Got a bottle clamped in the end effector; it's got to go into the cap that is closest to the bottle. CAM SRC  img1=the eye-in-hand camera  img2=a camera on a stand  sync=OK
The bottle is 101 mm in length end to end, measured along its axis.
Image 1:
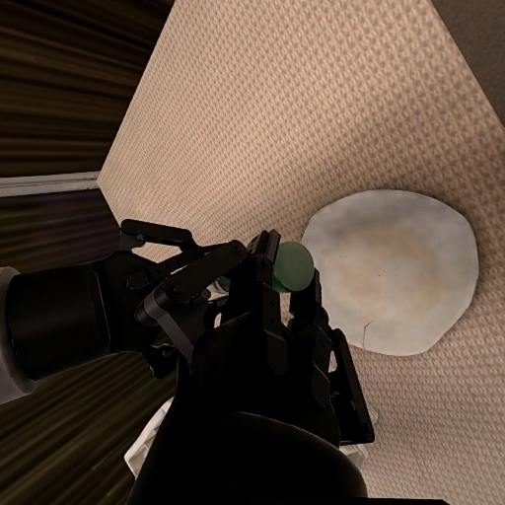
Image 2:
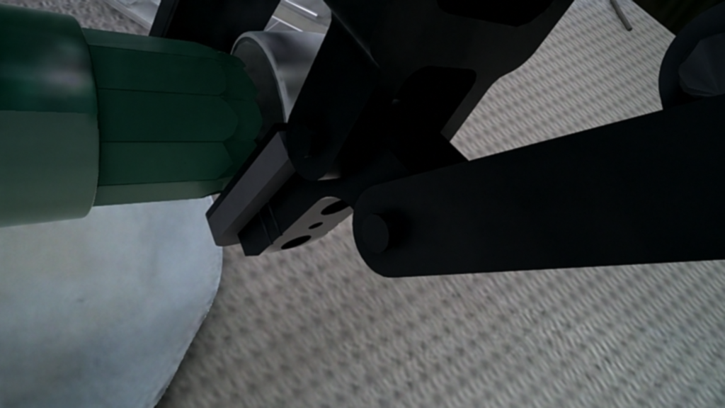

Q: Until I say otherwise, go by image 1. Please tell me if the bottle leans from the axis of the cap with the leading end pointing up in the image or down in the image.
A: up
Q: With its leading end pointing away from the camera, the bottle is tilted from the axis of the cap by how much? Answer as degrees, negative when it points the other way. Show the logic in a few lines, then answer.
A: Leading end at (233, 274)
50 mm back along its center line: (258, 271)
If it were straight, that would be at (266, 266)
The difference has a component of 8.3 px towards the camera
At about 0.83 px/mm, that's 8.3 / 0.83 = 10.0 mm
Its back end leans asin(10.0 / 50) = 12° that way, so its leading end points away from the camera
Answer: 12
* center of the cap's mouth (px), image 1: (230, 275)
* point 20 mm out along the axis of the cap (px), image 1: (241, 272)
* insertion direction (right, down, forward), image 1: [-0.64, 0.20, 0.74]
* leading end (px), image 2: (230, 123)
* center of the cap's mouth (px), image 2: (255, 119)
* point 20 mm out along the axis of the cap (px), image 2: (165, 131)
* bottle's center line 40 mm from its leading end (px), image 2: (18, 118)
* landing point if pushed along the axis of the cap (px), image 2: (254, 120)
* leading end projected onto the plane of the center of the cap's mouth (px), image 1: (230, 275)
